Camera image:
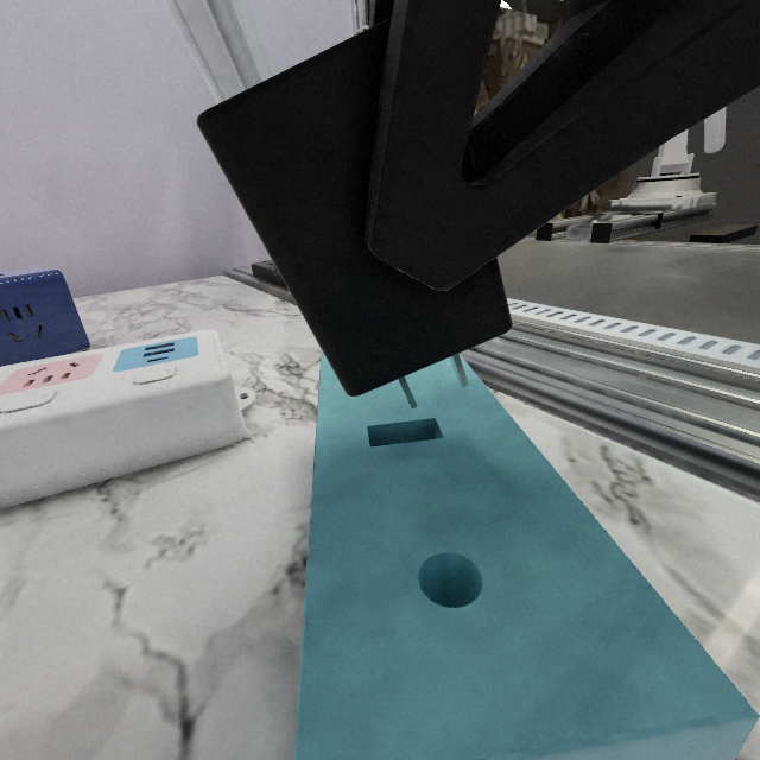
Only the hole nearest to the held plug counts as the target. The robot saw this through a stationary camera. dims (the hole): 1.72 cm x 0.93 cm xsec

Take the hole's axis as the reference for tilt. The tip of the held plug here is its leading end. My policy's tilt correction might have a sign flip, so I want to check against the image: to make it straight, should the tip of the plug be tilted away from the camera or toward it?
The tip should be tilted toward the camera.
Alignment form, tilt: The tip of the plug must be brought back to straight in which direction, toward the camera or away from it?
The tip must be brought back 11° toward the camera.
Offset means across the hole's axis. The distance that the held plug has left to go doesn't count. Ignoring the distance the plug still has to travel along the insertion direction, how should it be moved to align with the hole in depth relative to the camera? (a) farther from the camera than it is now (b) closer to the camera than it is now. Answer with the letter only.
b
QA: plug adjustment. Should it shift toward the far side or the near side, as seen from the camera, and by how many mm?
Near side, 3 mm
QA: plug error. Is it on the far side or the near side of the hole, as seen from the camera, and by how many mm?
Far side, 3 mm
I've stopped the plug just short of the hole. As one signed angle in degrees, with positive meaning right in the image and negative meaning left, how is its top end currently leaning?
-17°
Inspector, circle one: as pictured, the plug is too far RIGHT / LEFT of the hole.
Right
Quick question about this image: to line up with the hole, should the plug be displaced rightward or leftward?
It should be displaced leftward.
